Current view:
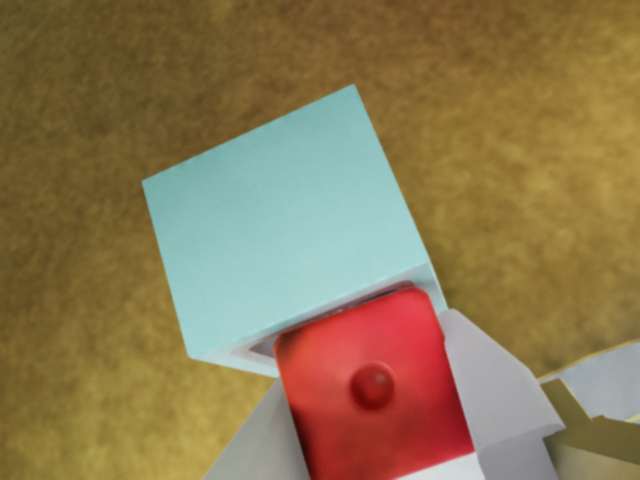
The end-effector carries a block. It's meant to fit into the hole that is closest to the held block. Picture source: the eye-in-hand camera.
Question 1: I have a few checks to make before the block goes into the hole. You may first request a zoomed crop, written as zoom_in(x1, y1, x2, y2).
zoom_in(120, 120, 480, 480)
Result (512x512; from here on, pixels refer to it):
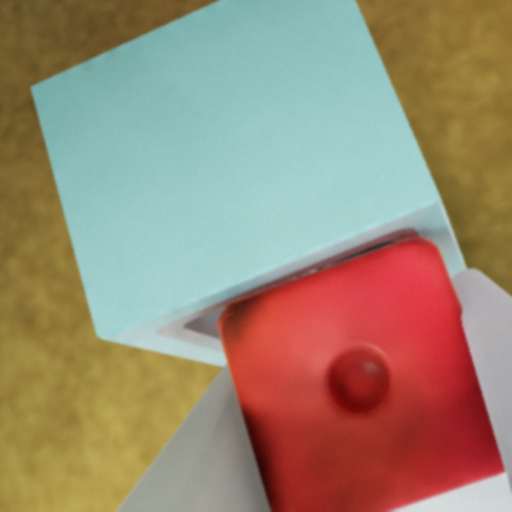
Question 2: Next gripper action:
Turn the block 5 deg counterclockwise, as seen from its back end. Move the block 4.2 mm left and 4.6 mm away from the camera. Then guide it straight in.
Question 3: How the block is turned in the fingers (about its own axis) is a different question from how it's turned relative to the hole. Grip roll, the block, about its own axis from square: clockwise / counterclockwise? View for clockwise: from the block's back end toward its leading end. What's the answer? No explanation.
Clockwise
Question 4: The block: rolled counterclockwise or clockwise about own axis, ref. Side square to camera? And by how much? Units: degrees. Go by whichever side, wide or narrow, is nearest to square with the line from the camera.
Counterclockwise, 3 deg
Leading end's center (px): (333, 287)
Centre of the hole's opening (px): (309, 299)
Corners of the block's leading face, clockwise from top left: (210, 304), (428, 226), (433, 273), (256, 336)
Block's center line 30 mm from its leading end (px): (398, 477)
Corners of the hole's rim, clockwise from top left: (176, 325), (393, 237), (420, 277), (245, 347)
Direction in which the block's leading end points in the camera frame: [-0.30, -0.89, 0.35]
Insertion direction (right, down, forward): [-0.32, -0.88, 0.35]
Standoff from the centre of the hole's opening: 0.5 mm
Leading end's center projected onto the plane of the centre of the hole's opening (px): (331, 284)
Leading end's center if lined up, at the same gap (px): (310, 302)
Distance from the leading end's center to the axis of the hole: 6.2 mm
